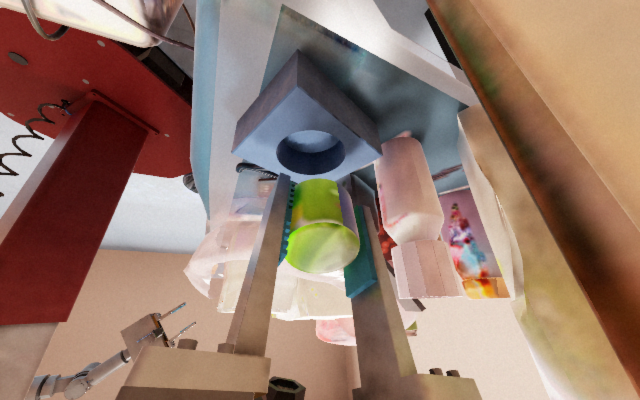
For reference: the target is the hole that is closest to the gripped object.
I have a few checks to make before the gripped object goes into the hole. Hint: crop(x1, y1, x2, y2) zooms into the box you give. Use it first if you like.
crop(240, 70, 460, 290)
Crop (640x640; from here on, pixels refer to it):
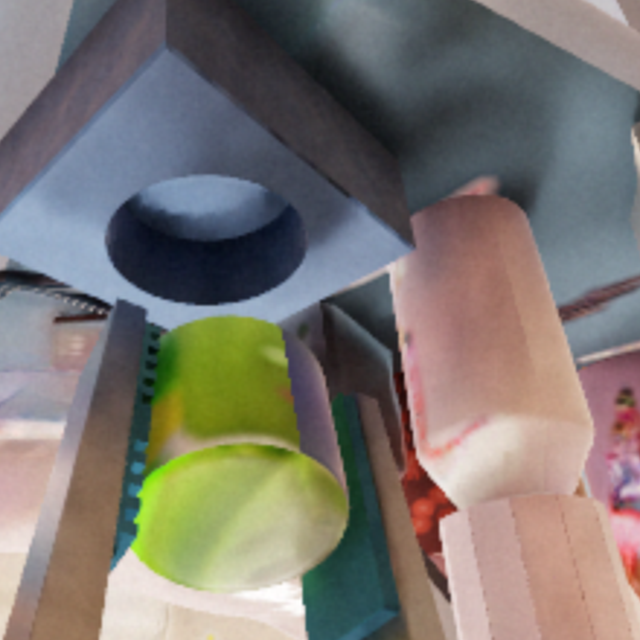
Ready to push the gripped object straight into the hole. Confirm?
Not yet. Tilt the gripped object's rear end 27 degrees away from the camera, pivoting on its leading end. Move the gripped object 3.3 mm left and 7.9 mm towards the camera. Then slide it straight in.
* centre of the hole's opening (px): [207, 249]
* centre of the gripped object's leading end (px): [226, 398]
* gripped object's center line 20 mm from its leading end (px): [232, 467]
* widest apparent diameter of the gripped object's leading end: 198 px
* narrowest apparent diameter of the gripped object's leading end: 155 px
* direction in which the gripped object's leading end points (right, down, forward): [-0.06, -0.59, 0.80]
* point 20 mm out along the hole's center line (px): [208, 328]
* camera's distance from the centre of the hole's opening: 13.9 cm
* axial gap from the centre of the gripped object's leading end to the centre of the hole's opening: 32.0 mm
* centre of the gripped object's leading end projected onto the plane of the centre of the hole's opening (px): [222, 271]
